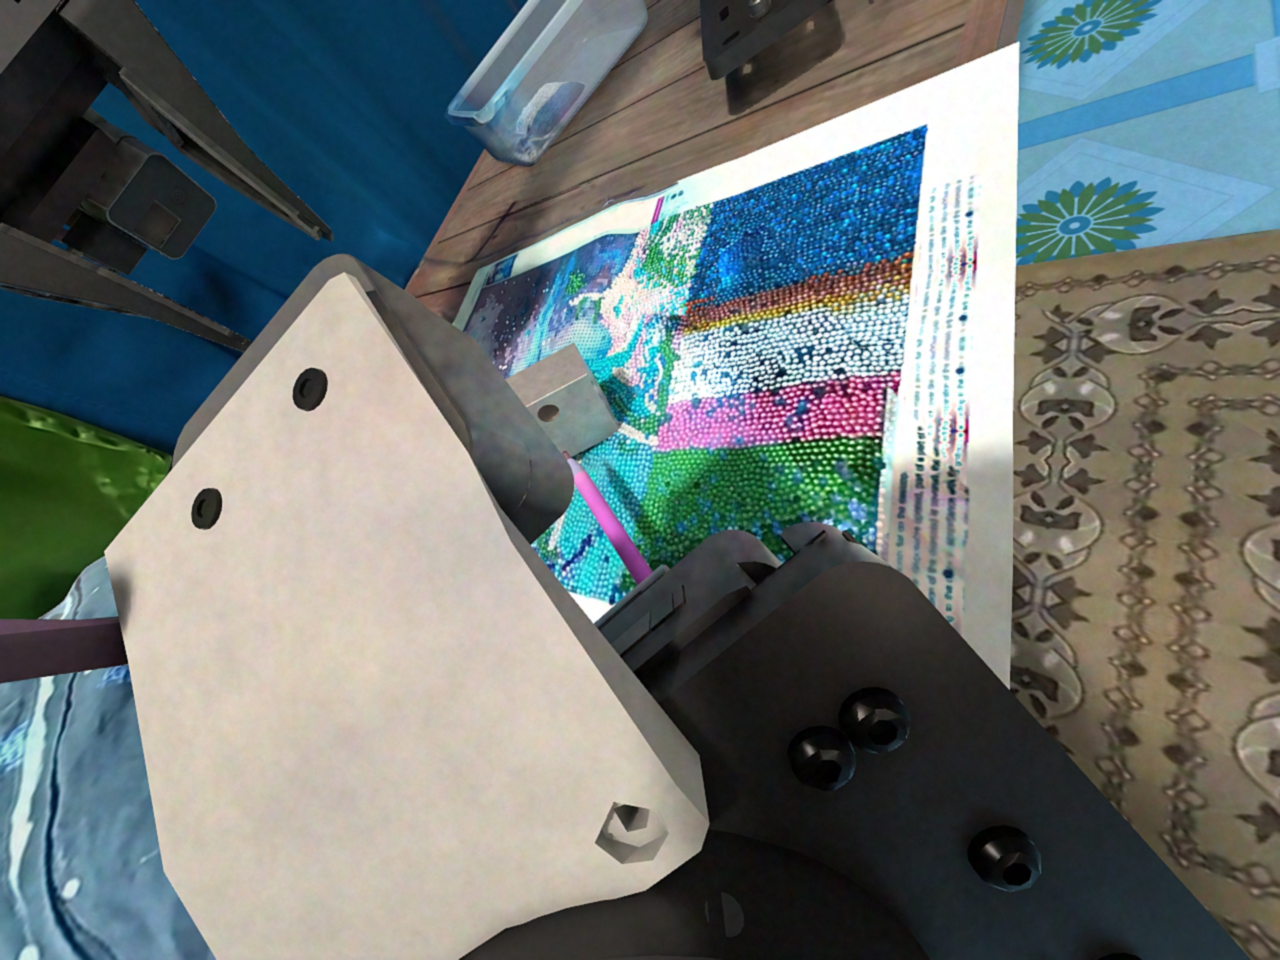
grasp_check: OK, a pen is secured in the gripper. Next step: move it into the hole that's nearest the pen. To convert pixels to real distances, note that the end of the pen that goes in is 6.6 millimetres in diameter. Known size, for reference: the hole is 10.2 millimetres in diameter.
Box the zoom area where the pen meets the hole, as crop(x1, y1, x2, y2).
crop(520, 380, 650, 510)
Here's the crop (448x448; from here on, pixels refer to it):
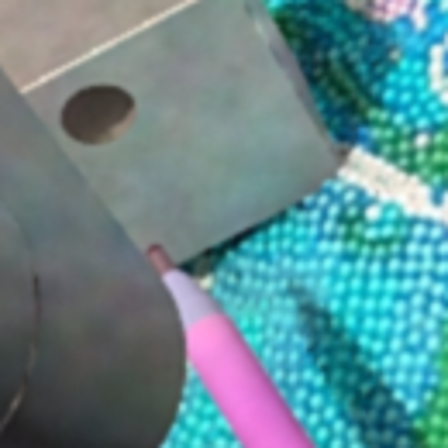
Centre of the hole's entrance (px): [99, 115]
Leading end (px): [153, 250]
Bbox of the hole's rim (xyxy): [60, 84, 137, 144]
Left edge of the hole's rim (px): [61, 125]
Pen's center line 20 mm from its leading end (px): [219, 354]
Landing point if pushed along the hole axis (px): [123, 155]
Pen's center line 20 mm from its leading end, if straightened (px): [190, 365]
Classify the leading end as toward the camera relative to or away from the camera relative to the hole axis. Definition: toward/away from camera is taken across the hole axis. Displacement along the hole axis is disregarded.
Away
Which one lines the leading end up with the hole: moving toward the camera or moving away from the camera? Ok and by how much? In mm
8.1 mm toward
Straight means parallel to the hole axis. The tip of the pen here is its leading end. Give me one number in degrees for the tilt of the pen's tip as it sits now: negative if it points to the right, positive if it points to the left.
+11°
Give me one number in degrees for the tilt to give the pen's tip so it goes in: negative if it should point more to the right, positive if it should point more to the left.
-11°
